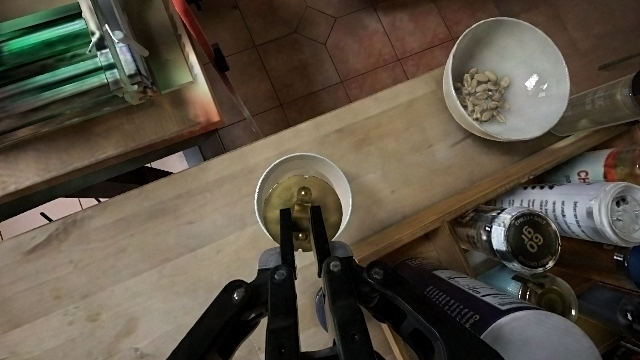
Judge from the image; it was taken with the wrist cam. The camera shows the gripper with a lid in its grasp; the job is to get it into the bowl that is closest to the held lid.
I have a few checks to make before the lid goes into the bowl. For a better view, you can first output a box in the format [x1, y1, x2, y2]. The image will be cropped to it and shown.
[190, 80, 430, 320]
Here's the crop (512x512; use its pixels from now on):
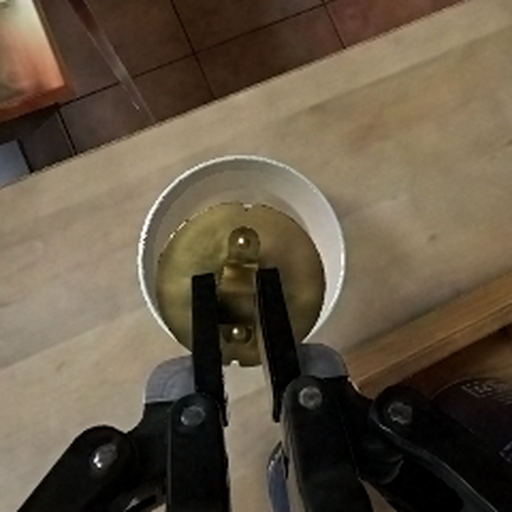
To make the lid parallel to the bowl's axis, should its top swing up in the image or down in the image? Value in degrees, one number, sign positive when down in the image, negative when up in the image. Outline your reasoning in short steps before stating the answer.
Leading end at [240, 285]
30 mm back along its center line: [236, 312]
If it were straight, that would be at [240, 290]
The difference has a component of 21.8 px down in the image
At about 3.48 px/mm, that's 21.8 / 3.48 = 6.3 mm
Its top leans asin(6.3 / 30) = 12° that way, so its leading end points up in the image
Answer: -12
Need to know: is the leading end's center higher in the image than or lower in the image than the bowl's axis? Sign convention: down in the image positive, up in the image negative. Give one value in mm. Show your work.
Leading end at [240, 285], bowl at [243, 256]
Gap along the axis ≈ 32.4 mm
Pushed straight in, it lands at [241, 282]
Its miss has a component of 25.0 px down in the image
Scale that way ≈ 2.4 px/mm
Offset = 25.0 / 2.4 = 10.4 mm
Answer: +10.4
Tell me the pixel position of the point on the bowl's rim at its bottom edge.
[242, 359]
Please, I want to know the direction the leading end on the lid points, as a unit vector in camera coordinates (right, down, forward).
[-0.04, -0.11, 0.99]
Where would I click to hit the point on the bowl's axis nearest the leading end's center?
[244, 255]
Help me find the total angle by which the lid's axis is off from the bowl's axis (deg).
12
